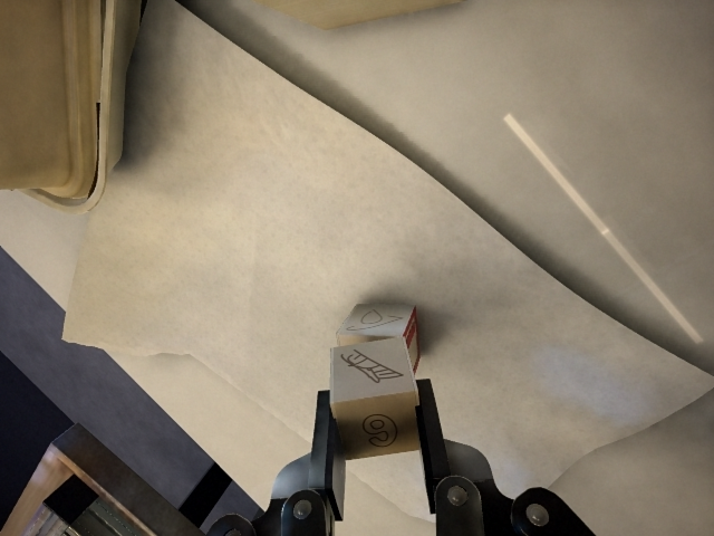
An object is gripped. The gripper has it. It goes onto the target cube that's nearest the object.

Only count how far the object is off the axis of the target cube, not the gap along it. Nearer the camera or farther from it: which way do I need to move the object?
Farther from it.

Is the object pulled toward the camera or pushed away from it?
pulled

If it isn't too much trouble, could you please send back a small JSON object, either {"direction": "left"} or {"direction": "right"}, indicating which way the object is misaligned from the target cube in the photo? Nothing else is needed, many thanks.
{"direction": "right"}

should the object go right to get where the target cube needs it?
no

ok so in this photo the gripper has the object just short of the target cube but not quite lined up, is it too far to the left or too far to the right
too far to the right

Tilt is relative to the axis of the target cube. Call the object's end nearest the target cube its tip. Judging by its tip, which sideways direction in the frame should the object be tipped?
Right

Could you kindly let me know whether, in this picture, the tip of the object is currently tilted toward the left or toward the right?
The tip is tilted toward the left.
